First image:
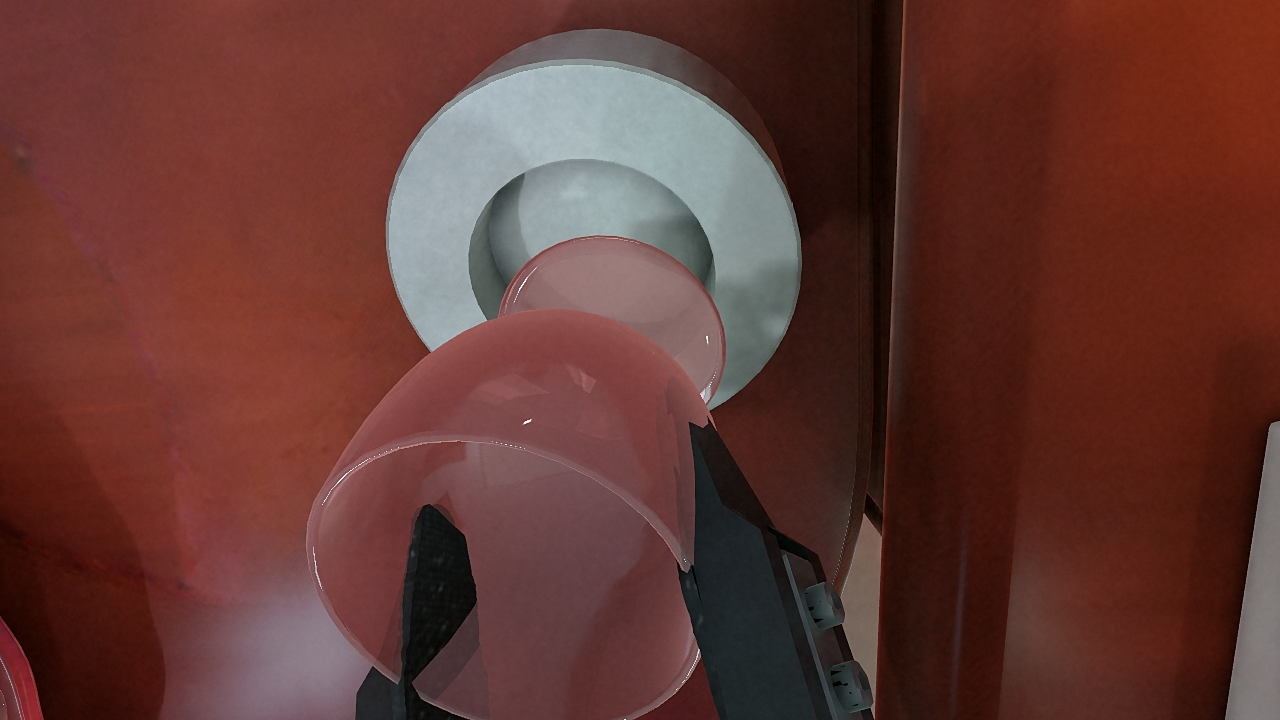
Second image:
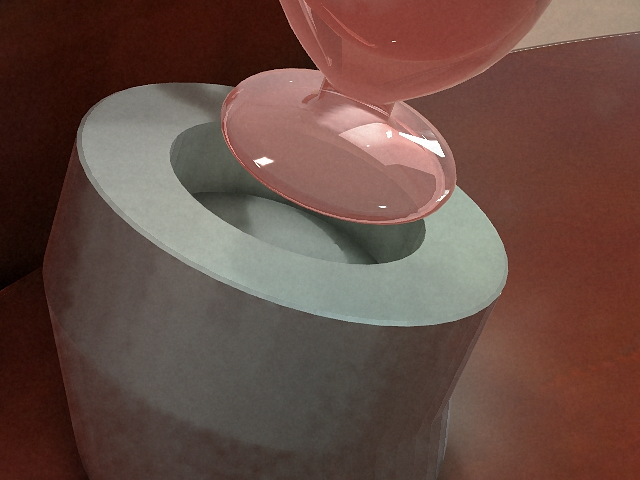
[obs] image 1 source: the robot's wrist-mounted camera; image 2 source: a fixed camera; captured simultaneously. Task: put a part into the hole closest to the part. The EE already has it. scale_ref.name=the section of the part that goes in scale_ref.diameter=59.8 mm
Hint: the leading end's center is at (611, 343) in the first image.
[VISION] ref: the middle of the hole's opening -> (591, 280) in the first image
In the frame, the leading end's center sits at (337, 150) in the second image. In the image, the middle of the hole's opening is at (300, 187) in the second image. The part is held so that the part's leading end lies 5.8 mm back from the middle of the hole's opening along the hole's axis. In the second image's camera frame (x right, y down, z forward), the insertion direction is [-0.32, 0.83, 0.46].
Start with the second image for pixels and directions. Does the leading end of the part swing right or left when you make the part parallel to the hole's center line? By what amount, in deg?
1° left
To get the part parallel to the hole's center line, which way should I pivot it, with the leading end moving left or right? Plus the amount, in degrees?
1° left
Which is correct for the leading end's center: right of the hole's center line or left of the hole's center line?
right
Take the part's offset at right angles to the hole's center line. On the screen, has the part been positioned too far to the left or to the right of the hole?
It has been positioned too far to the right.
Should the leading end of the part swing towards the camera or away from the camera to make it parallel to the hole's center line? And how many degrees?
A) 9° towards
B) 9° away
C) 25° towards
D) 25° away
A
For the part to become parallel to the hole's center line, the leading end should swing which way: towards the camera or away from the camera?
towards
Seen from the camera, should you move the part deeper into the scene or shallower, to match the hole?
Shallower
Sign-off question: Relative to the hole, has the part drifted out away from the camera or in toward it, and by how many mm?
Out away from the camera, 15.2 mm
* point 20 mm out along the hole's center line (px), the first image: (580, 322)
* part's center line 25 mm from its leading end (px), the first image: (590, 391)
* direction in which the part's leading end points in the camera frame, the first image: [0.15, -0.46, 0.87]
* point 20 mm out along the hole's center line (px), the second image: (327, 113)
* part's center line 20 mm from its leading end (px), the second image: (362, 82)
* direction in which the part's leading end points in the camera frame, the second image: [-0.28, 0.76, 0.59]
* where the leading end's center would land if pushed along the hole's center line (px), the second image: (329, 170)
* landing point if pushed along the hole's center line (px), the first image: (613, 331)
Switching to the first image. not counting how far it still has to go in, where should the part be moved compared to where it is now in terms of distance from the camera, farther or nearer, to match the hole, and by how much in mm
nearer, 13.7 mm
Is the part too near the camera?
No
